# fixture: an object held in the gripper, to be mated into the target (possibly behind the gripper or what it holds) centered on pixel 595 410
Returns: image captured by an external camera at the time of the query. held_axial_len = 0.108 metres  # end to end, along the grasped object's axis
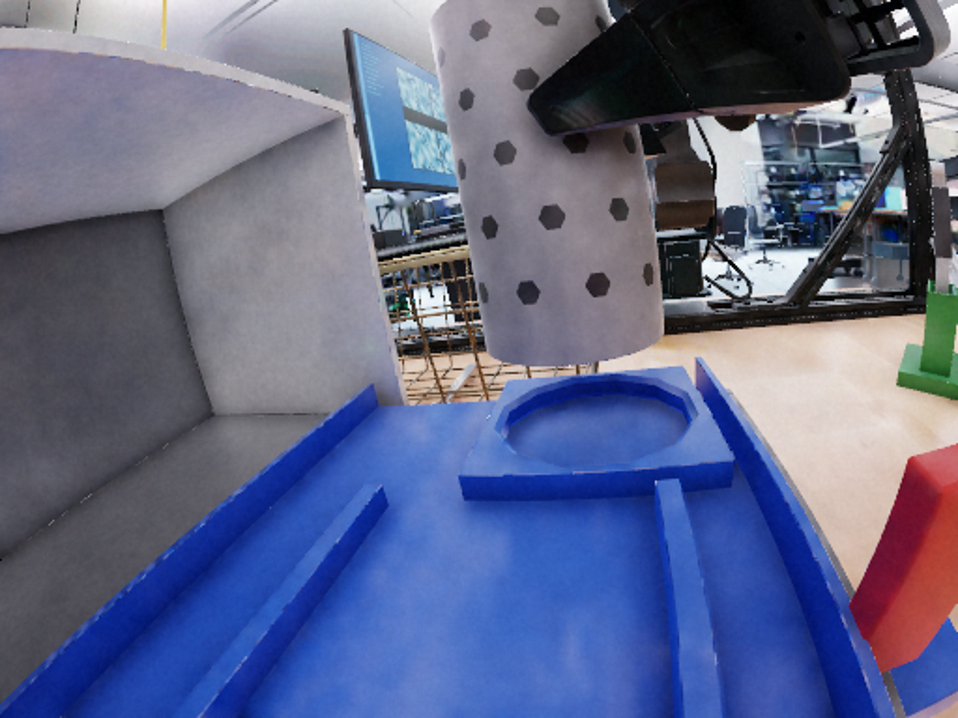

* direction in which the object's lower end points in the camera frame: [0.17, 0.95, 0.28]
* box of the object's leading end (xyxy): [487, 315, 664, 367]
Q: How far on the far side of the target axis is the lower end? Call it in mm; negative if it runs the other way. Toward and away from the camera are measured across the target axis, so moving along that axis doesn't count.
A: 6
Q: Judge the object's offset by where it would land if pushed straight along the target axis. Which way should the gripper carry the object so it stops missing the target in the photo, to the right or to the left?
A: It should carry it to the right.
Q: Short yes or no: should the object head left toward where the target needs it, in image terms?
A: No
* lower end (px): [575, 336]
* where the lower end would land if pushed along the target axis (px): [582, 404]
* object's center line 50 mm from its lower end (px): [552, 181]
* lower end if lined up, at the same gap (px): [589, 339]
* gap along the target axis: 24 mm
